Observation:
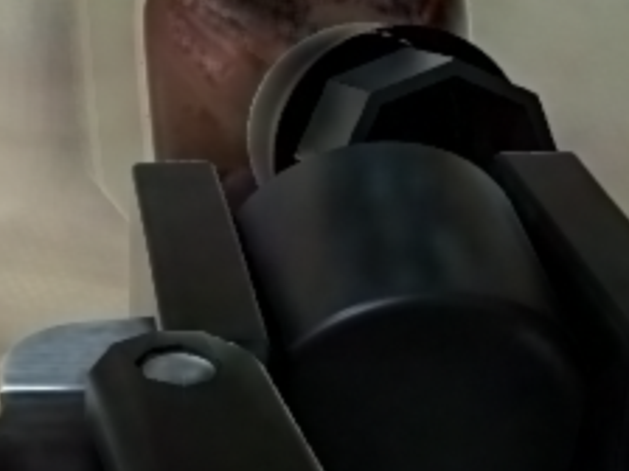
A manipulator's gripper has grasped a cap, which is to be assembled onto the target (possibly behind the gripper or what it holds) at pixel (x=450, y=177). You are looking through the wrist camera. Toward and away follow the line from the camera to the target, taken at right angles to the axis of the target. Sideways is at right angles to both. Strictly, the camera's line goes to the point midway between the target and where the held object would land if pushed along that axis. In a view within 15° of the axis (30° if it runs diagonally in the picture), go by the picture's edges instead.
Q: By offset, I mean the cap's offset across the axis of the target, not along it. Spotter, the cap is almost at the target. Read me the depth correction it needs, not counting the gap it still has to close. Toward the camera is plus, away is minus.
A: -7 mm

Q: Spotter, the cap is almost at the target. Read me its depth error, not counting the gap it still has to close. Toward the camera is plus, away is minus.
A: +7 mm

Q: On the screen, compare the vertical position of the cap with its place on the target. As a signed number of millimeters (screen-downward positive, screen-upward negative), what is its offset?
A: +11 mm

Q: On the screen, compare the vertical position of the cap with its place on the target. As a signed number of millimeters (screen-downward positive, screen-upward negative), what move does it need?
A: -11 mm

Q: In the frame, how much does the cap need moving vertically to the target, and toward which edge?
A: 11 mm, toward the top edge

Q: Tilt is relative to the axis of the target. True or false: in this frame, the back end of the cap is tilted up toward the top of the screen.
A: False

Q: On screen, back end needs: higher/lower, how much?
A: Higher, 24.8°
